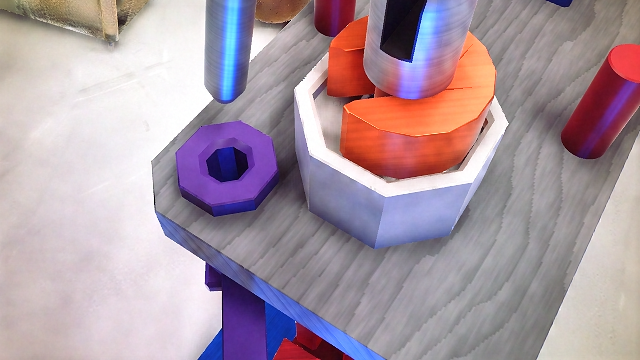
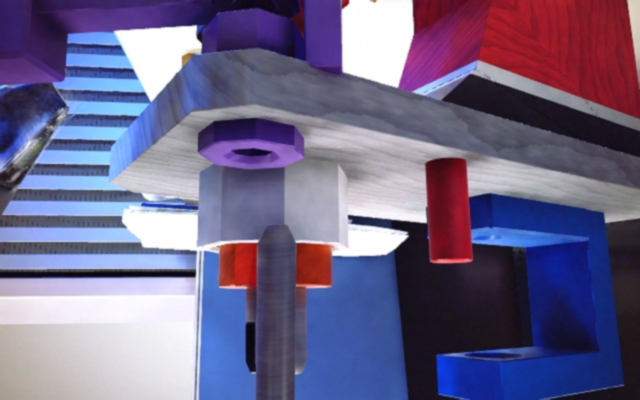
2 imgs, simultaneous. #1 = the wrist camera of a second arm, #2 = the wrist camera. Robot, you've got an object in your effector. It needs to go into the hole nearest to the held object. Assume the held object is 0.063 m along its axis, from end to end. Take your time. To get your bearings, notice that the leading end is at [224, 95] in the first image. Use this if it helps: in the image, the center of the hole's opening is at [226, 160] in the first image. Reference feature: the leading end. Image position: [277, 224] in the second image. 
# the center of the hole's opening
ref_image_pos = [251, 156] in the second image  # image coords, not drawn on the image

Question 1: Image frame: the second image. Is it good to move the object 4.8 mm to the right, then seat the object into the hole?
Not yet. That move goes the wrong way. Tilt the object's rear end 9.4° toward the viewer, pivoting on its leading end. Move the object 4.8 mm to the left. Then push it straight in.
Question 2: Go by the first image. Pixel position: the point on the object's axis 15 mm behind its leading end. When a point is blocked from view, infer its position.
[229, 30]
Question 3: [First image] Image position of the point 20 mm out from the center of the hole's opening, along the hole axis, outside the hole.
[211, 86]
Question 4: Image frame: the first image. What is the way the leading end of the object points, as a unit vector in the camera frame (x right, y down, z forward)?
[-0.18, 0.51, 0.84]
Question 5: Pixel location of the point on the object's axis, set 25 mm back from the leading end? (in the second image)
[275, 364]
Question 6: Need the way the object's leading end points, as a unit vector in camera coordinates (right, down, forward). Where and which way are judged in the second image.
[0.01, -1.00, 0.03]
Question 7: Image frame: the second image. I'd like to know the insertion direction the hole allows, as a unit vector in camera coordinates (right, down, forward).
[-0.01, -0.98, 0.20]
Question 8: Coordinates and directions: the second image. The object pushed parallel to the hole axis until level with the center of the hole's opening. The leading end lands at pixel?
[277, 157]
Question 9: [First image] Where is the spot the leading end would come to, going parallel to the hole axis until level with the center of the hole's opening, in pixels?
[232, 139]
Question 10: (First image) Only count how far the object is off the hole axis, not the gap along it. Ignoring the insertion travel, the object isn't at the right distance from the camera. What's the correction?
Bring it closer to the camera.
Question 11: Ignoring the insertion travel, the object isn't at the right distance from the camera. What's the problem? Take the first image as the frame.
It's too far from the camera.
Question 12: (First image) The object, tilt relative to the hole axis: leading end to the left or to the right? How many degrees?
left, 8.9°
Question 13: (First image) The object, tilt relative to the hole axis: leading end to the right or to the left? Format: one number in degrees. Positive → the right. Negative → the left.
-8.9
